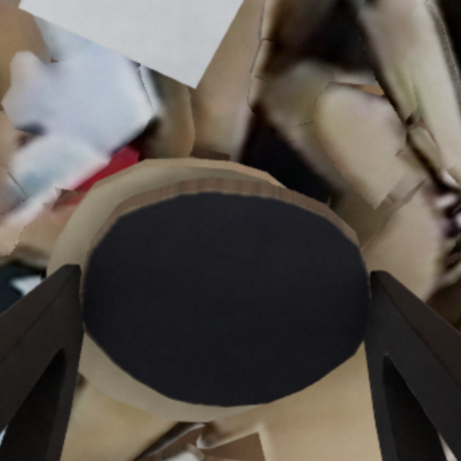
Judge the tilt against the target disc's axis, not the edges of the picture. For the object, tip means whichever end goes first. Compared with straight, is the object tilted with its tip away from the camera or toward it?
It's tilted with its tip toward the camera.
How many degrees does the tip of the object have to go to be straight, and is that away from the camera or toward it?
7°, away from the camera
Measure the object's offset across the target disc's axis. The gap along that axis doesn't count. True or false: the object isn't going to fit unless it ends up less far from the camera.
False
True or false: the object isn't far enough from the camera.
True
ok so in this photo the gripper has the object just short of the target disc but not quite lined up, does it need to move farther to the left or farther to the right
farther to the left
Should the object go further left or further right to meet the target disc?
left
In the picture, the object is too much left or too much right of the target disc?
Too much right
